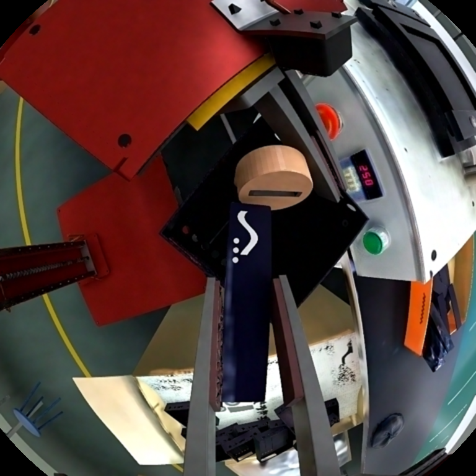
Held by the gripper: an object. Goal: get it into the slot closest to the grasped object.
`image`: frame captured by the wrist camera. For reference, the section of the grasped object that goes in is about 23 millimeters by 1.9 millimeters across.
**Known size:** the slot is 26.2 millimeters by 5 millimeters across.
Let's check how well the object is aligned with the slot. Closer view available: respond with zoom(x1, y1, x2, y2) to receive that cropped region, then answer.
zoom(170, 120, 410, 360)
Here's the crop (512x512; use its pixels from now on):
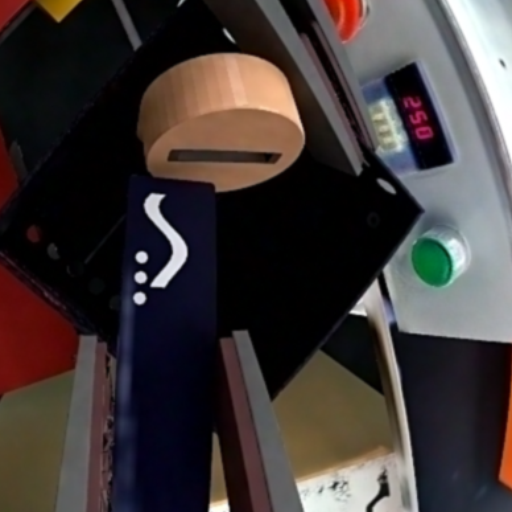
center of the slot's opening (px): (226, 156)
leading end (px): (172, 179)
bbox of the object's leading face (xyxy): [127, 174, 215, 185]
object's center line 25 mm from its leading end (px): (169, 272)
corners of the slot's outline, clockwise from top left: (181, 150), (274, 153), (267, 162), (177, 160)
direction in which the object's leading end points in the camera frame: [0.04, -0.95, 0.31]
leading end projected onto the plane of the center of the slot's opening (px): (169, 163)
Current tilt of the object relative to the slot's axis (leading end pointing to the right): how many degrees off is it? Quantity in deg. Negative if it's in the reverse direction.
7
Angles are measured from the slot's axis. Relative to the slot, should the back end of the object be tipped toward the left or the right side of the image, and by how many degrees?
Toward the right side, 7 degrees
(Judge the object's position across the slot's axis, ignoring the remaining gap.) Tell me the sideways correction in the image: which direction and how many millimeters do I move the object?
Right, 15.2 mm
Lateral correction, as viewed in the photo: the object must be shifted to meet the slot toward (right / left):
Right
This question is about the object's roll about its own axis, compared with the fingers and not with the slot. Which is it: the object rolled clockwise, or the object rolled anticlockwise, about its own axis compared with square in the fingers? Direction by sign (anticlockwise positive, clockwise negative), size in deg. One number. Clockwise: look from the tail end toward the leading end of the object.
-5
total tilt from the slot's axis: 7 deg
